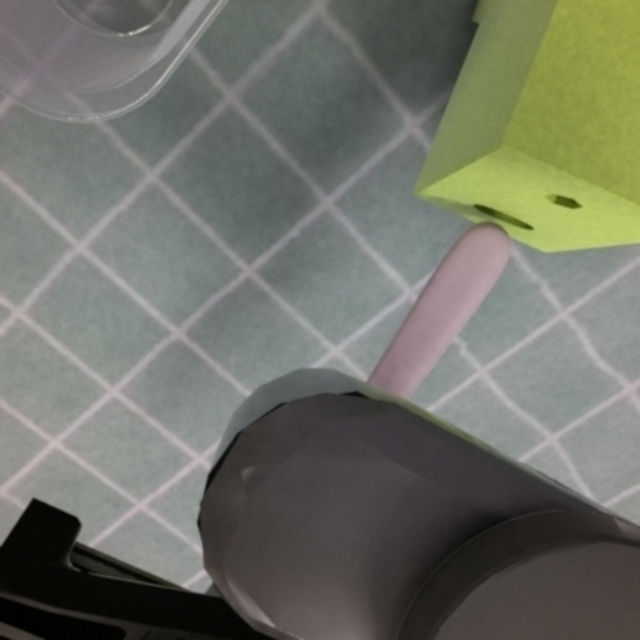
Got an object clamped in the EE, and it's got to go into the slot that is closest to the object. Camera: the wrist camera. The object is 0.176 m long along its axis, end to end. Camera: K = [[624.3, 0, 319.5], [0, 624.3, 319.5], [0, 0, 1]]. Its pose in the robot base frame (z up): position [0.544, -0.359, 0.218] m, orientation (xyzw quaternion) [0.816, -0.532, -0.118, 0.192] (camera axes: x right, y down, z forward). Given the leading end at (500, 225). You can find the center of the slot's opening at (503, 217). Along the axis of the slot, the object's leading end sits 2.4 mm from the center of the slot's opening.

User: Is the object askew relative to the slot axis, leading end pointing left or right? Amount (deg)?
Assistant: 14 degrees right
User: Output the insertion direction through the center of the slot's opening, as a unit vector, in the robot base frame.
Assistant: [0.92, 0.00, -0.39]
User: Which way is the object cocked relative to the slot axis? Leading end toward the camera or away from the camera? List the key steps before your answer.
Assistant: If it were straight, the object would be seen about 77° from end-on
It's seen about 92° from end-on
Its back end leans 92 - 77 = 15° away from the camera, so its leading end points toward the camera
Final answer: toward
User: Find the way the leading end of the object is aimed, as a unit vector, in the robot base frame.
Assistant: [0.99, -0.12, -0.06]
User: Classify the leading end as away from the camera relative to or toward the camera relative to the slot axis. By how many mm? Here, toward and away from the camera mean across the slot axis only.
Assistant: 0.2 mm toward
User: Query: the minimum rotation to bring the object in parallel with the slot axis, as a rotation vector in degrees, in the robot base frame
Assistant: [3, 19, 6]
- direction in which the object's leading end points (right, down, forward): [0.51, -0.80, -0.31]
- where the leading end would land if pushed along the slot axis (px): (503, 217)
